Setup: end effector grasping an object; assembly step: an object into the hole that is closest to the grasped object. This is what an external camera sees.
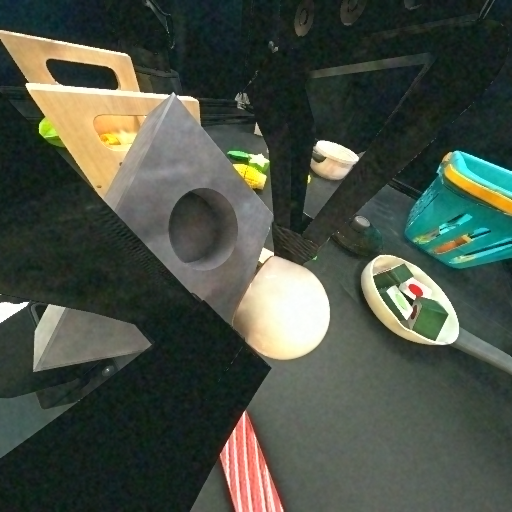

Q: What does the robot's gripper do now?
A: Tilt the object's back end 13 degrees up in the image and 19 degrees towards the camera, pivoting on its leading end. Shift the object 21.7 mm up in the image and 10.4 mm towards the camera. Then guide it straight in.
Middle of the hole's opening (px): [210, 231]
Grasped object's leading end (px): [255, 290]
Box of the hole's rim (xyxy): [168, 188, 237, 270]
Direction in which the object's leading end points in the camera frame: [-0.85, -0.44, 0.28]
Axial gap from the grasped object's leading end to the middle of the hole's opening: 28.5 mm
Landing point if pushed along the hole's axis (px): [214, 274]
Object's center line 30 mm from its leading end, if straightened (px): [325, 317]
